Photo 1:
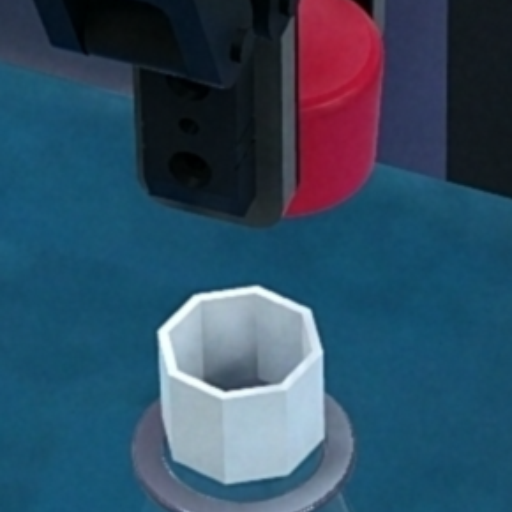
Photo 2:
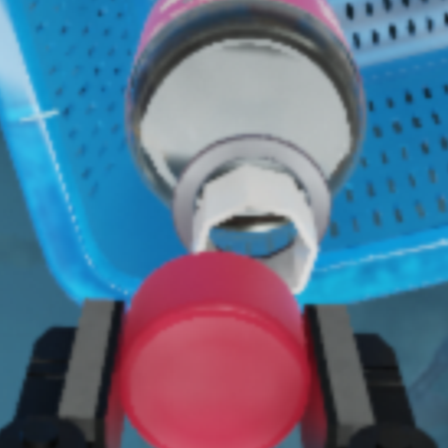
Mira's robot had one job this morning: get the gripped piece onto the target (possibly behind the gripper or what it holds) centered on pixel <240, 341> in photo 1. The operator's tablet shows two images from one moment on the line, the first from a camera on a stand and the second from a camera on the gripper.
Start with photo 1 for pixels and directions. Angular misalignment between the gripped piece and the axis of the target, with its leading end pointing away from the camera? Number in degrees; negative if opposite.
2

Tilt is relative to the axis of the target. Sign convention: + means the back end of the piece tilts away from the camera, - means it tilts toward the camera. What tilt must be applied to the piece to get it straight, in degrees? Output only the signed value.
+2

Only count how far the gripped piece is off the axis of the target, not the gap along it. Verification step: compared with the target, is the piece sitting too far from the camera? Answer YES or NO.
YES

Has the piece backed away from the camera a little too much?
Yes

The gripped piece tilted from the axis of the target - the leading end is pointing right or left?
left

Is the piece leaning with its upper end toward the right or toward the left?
Its upper end is leaning toward the right.
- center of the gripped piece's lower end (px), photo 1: [271, 145]
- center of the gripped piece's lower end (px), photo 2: [214, 331]
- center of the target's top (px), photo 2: [254, 257]
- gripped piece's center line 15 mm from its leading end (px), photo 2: [214, 374]
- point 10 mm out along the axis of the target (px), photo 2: [256, 282]
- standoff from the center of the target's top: 32 mm
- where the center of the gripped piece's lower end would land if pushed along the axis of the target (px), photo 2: [214, 244]
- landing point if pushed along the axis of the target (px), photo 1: [275, 311]
